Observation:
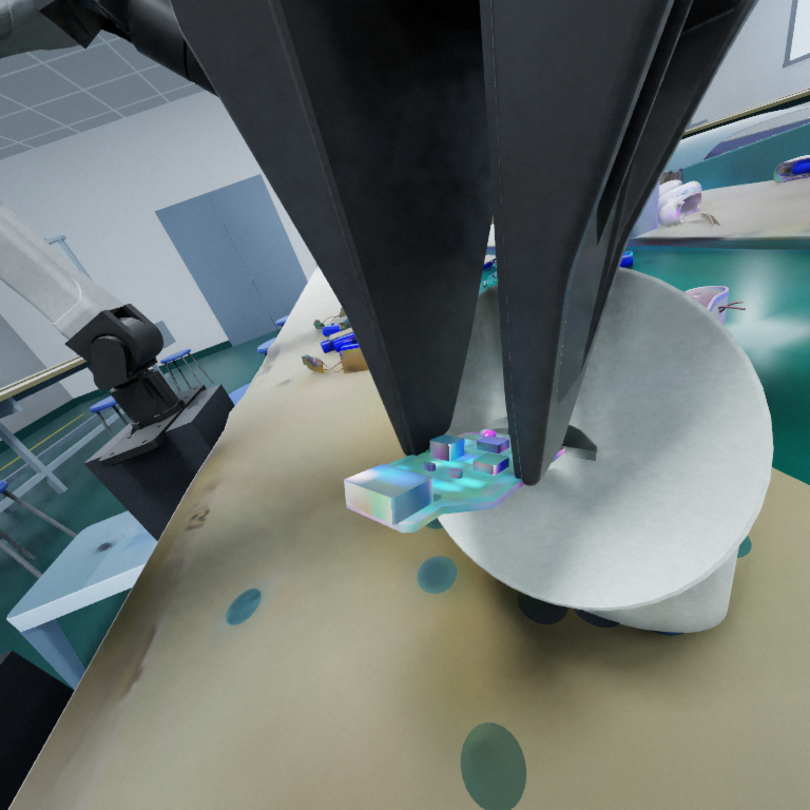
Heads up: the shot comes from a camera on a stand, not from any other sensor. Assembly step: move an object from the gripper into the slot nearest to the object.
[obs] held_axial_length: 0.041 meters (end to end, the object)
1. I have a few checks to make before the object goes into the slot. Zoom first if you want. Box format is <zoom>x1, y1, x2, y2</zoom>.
<zoom>340, 300, 690, 650</zoom>
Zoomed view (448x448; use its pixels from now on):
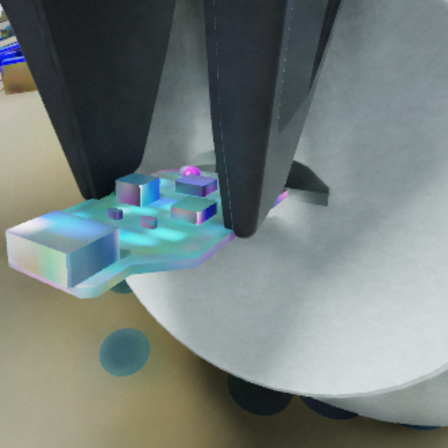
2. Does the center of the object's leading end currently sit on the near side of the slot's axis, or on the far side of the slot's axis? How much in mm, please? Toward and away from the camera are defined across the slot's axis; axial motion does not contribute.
0.4 mm to the far side
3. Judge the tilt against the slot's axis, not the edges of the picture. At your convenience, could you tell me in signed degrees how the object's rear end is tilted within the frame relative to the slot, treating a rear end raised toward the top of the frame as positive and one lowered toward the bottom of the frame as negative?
-9°
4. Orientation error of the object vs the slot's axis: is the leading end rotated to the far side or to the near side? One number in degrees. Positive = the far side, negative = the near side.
-2
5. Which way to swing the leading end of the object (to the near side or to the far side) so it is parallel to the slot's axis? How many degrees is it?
2 degrees to the far side
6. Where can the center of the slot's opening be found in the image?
x=247, y=171
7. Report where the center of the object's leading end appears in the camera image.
x=226, y=175
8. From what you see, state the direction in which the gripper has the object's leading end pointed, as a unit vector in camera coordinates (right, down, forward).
[0.67, -0.16, 0.72]
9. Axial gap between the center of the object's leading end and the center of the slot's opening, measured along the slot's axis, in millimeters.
7.2 mm
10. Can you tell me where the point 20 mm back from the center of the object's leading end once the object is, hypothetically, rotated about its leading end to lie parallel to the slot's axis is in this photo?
x=157, y=185
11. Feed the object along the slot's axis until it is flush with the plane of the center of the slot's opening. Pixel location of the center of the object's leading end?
x=245, y=172
